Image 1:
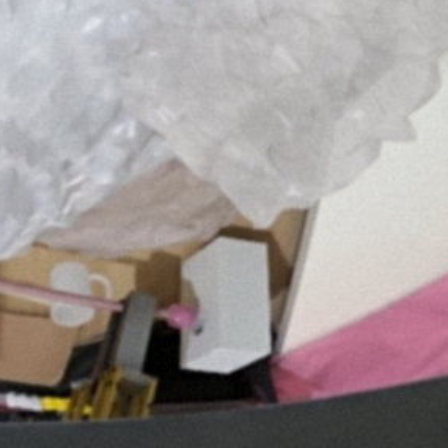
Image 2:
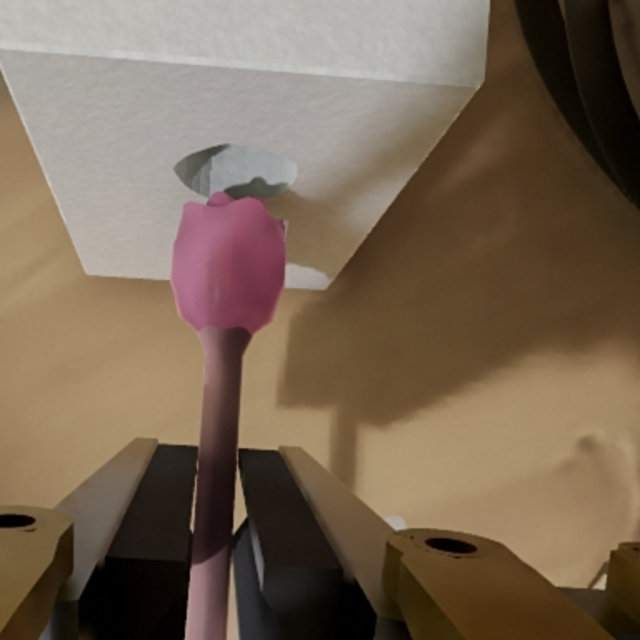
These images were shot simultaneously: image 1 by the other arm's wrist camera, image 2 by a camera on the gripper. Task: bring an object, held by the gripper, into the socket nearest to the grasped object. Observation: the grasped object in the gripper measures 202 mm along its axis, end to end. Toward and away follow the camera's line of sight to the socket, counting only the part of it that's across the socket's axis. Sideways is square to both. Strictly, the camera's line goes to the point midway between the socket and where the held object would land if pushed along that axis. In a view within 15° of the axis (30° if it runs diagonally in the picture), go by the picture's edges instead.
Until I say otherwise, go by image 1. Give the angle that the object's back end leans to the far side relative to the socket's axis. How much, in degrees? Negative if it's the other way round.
-1

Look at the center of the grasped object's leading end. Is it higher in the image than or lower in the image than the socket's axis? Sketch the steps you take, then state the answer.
Leading end at (194, 318), socket at (198, 322)
Gap along the axis ≈ 3.9 mm
Pushed straight in, it lands at (198, 319)
Its miss has a component of 3.7 px toward the top of the picture
Scale that way ≈ 1.24 px/mm
Offset = 3.7 / 1.24 = 3.0 mm
Answer: higher

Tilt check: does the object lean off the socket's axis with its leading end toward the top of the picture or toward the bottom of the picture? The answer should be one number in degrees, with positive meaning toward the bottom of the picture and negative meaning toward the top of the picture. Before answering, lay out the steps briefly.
Leading end at (194, 318)
50 mm back along its center line: (137, 309)
If it were straight, that would be at (136, 310)
The difference has a component of 0.5 px toward the top of the picture
At about 1.27 px/mm, that's 0.5 / 1.27 = 0.4 mm
Its back end leans asin(0.4 / 50) = 0° that way
Answer: 0

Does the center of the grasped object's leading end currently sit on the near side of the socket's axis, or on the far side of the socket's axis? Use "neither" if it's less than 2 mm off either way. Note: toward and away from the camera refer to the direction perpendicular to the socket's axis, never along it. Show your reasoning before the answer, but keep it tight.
Image 1: leading end at (194, 318), socket at (198, 322)
Image 2: leading end at (233, 206), socket at (236, 175)
Let g be the gap along the axis, d the offset away from image 1's camera, and s the offset downward in image 1
s ≈ -3.0 mm
In image 1 it looks 3.9 mm out along the axis: 0.89 g + 0.46 d = 3.9
In image 2 it looks -0.3 mm across the axis (right is positive): 0.91 d + 0.41 s = -0.3
Solving: g = 3.9 mm, d = 1.0 mm
Answer: neither

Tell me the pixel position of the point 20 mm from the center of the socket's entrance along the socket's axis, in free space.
(175, 319)

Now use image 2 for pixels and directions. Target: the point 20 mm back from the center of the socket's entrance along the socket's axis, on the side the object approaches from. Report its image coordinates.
(230, 294)

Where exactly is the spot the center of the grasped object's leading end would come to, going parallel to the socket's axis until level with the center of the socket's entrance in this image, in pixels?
(234, 183)
